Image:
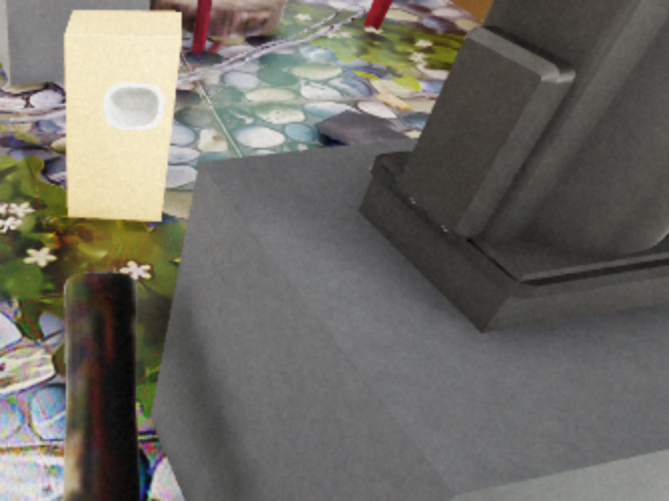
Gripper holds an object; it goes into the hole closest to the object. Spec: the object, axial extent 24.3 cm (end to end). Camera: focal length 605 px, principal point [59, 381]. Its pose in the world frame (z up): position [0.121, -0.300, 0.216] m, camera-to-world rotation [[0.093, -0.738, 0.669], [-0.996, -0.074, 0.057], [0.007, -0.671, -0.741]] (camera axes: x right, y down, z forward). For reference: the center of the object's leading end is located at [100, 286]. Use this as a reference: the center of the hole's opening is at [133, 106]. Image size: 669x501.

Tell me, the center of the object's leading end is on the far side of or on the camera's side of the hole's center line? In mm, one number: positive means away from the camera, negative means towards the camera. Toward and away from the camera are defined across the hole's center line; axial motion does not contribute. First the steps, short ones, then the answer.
Leading end at [100, 286], hole at [133, 106]
Gap along the axis ≈ 205.8 mm
Pushed straight in, it lands at [129, 80]
Its miss has a component of 25.9 px towards the camera
Scale that way ≈ 1.61 px/mm
Offset = 25.9 / 1.61 = 16.1 mm
Answer: -16.1
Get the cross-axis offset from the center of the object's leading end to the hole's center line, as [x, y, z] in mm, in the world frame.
[-0.2, -4.4, -16.2]
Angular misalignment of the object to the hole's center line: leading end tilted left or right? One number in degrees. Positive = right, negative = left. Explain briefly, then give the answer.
Leading end at [100, 286]
50 mm back along its center line: [101, 395]
If it were straight, that would be at [88, 376]
The difference has a component of 15.2 px right
At about 2.82 px/mm, that's 15.2 / 2.82 = 5.4 mm
Its back end leans asin(5.4 / 50) = 6° that way, so its leading end points left
Answer: -6
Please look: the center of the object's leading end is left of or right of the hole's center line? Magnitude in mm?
Left, 5.0 mm
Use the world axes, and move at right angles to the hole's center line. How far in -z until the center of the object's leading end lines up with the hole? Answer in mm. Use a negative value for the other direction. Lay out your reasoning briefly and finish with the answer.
Move right ≈ 5.0 mm, along [-0.04, -1.00, -0.03]
Move away from the camera ≈ 16.1 mm, along [0.00, 0.03, -1.00]
z: 5.0 × -0.03 + 16.1 × -1.0 = -16.2 mm
Answer: 16.2
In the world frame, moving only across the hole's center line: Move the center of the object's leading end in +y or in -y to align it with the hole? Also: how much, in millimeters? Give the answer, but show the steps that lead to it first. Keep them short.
Move right ≈ 5.0 mm, along [-0.04, -1.00, -0.03]
Move away from the camera ≈ 16.1 mm, along [0.00, 0.03, -1.00]
y: 5.0 × -1.0 + 16.1 × 0.03 = -4.5 mm
Answer: -y, 4.5 mm
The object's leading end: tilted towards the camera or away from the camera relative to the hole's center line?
Towards
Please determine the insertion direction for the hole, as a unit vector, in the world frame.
[1.00, -0.04, 0.00]
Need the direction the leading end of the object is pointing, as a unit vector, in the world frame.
[0.97, 0.06, 0.22]
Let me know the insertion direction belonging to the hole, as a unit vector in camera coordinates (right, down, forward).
[0.13, -0.73, 0.67]
